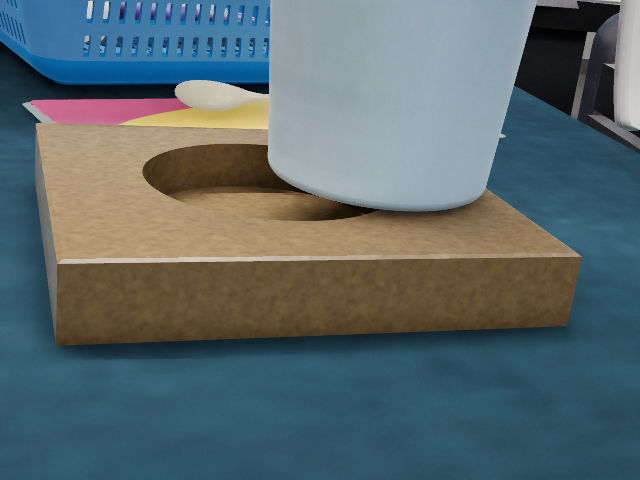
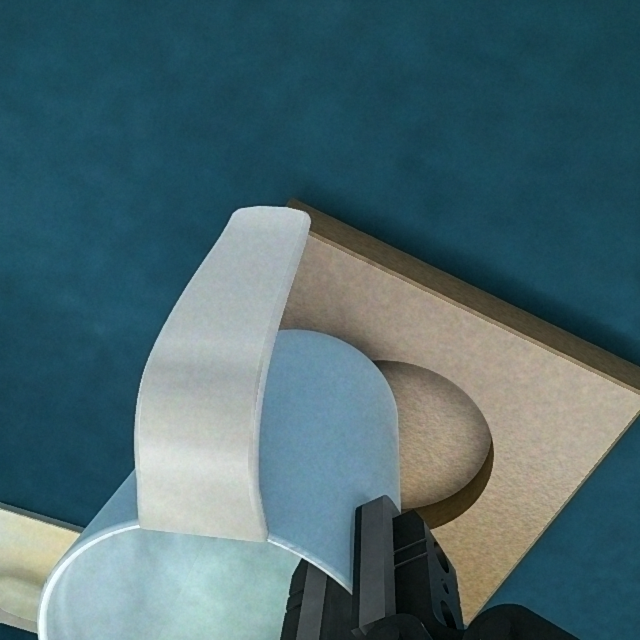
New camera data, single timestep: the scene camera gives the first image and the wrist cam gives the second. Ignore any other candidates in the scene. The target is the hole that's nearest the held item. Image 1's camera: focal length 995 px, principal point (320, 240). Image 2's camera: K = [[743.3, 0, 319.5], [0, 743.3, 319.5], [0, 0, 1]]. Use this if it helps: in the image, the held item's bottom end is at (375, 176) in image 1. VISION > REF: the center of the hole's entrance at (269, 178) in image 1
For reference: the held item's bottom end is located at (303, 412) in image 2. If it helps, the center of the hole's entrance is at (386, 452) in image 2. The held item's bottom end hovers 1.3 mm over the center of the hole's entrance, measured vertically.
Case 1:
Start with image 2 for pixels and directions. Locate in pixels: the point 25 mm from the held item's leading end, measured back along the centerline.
(288, 455)

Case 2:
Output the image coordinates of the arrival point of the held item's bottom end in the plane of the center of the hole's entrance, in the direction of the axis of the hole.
(304, 410)

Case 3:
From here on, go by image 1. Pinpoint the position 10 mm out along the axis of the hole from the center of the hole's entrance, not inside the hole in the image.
(272, 143)

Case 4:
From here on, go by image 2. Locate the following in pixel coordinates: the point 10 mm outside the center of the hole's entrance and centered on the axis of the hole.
(384, 470)

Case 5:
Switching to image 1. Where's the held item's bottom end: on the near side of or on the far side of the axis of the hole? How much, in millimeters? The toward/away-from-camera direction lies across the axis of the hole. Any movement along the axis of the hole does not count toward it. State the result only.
9.1 mm to the far side

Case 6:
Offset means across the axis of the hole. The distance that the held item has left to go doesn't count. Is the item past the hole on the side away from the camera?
Yes

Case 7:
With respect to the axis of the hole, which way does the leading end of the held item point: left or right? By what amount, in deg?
1 degree left

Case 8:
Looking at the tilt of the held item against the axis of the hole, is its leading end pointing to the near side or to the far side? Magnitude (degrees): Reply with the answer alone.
1 degree to the far side

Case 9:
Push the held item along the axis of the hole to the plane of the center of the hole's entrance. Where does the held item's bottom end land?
(375, 180)

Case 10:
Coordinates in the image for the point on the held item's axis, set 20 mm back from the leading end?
(385, 109)

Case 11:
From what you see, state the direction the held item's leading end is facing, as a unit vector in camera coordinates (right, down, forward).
[-0.12, 0.93, 0.35]

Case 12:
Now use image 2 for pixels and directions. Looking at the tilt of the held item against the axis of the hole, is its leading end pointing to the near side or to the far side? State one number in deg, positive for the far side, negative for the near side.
1

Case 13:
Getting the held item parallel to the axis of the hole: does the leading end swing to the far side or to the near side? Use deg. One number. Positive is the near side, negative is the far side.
1
